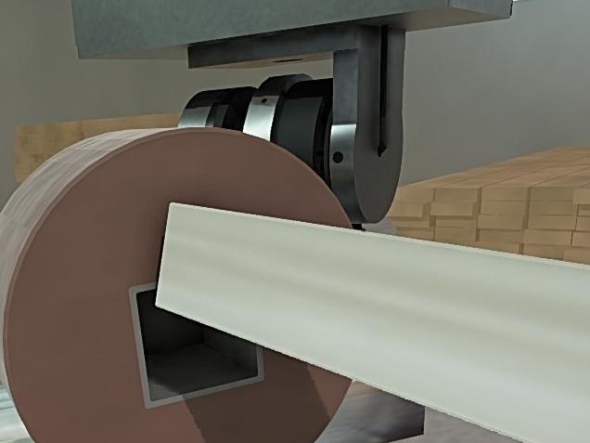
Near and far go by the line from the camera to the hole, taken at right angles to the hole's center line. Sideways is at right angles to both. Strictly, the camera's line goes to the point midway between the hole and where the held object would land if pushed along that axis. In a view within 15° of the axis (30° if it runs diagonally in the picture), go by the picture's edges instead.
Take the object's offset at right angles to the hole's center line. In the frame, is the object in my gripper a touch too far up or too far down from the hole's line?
up

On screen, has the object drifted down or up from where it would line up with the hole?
Up

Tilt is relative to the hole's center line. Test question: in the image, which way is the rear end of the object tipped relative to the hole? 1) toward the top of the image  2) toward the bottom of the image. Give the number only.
1

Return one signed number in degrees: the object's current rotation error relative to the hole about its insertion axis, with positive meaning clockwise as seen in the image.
17

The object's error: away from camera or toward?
Toward the camera.

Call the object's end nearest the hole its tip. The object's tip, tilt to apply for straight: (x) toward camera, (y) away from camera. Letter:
y

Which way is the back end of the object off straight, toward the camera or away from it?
Away from the camera, by 11°.

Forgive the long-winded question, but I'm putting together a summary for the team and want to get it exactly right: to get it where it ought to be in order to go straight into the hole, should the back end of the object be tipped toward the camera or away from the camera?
Toward
